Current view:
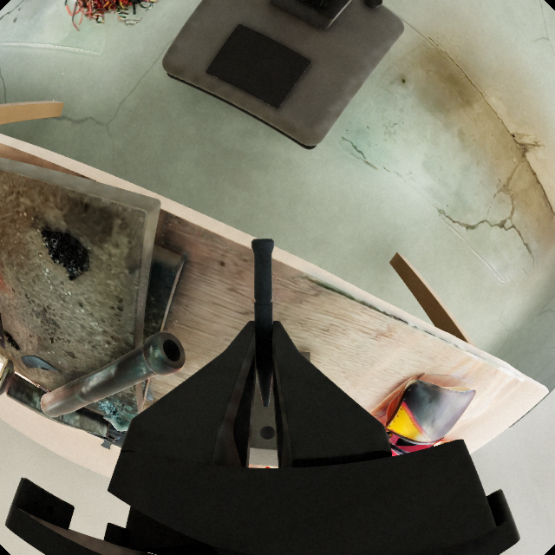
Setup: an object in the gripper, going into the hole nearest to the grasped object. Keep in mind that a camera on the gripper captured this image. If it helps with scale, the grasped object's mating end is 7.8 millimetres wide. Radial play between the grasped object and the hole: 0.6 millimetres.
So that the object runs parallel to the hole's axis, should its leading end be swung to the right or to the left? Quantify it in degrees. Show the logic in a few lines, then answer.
Leading end at (265, 405)
50 mm back along its center line: (263, 307)
If it were straight, that would be at (262, 331)
The difference has a component of 2.7 px to the right
At about 2.62 px/mm, that's 2.7 / 2.62 = 1.0 mm
Its tail end leans asin(1.0 / 50) = 1° that way, so its leading end points to the left
Answer: Right, 1°
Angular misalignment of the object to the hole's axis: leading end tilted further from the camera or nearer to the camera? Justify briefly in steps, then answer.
Leading end at (265, 405)
50 mm back along its center line: (263, 307)
If it were straight, that would be at (262, 331)
The difference has a component of 30.2 px further from the camera
At about 1.69 px/mm, that's 30.2 / 1.69 = 17.9 mm
Its tail end leans asin(17.9 / 50) = 21° that way, so its leading end points nearer to the camera
Answer: Nearer
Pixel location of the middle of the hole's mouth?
(267, 432)
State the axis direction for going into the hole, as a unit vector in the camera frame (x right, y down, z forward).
[0.00, 0.85, 0.52]
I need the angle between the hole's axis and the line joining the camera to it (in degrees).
25°
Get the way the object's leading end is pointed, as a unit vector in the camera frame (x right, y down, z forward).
[0.00, 0.98, 0.18]
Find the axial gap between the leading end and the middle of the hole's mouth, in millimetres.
32.9 mm
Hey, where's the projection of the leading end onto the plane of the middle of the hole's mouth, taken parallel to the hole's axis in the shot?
(267, 432)
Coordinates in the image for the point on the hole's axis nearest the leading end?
(265, 404)
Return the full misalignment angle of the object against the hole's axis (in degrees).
21°
